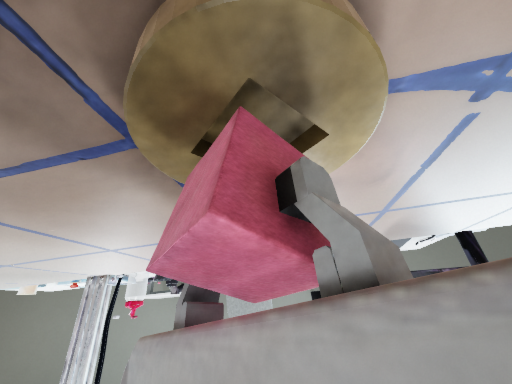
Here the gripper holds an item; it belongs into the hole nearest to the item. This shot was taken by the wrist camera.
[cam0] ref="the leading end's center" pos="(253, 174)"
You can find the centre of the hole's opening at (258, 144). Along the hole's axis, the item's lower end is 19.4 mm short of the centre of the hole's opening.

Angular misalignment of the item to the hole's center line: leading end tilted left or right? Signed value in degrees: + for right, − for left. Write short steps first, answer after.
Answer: Leading end at (253, 174)
50 mm back along its center line: (243, 255)
If it were straight, that would be at (261, 263)
The difference has a component of 15.7 px left
At about 2.23 px/mm, that's 15.7 / 2.23 = 7.0 mm
Its back end leans asin(7.0 / 50) = 8° that way, so its leading end points right
Answer: 8

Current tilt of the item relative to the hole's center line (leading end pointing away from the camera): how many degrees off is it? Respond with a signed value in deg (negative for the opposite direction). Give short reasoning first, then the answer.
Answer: If it were straight, the item would be seen about 58° from end-on
It's seen about 44° from end-on
Its back end leans 58 - 44 = 14° toward the camera, so its leading end points away from the camera
Answer: 14

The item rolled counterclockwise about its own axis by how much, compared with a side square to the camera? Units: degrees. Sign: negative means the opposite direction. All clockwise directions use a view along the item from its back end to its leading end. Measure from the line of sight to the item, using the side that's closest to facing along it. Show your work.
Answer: Across its leading end, its midline runs from (208, 146) to (289, 196)
Square to the camera, that would run from (202, 167) to (303, 180)
So it's rolled about 32° clockwise
Answer: -32

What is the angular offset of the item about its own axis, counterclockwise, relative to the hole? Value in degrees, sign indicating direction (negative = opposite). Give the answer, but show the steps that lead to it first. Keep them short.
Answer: Across its leading end, its midline runs from (208, 146) to (289, 196)
Matched to the hole, that would run from (209, 145) to (289, 197)
So it's rolled about 1° counterclockwise
Answer: 1

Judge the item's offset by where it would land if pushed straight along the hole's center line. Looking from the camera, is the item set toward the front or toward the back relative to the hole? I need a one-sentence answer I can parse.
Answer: It is set toward the back.

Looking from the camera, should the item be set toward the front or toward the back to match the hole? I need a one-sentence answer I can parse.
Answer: It should be set toward the front.

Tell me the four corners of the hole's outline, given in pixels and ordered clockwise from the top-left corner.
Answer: (249, 77), (330, 134), (263, 180), (188, 153)

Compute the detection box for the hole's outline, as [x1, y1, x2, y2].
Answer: [188, 77, 330, 180]

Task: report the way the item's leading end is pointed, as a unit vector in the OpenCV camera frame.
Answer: [0.08, -0.74, 0.67]

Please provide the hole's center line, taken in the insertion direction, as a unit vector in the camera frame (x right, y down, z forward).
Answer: [-0.08, -0.88, 0.46]

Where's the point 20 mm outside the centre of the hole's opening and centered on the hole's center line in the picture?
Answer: (261, 171)

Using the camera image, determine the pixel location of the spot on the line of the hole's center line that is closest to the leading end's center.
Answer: (261, 170)

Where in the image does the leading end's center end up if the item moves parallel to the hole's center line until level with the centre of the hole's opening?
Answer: (250, 148)

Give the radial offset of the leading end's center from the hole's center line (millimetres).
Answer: 5.7
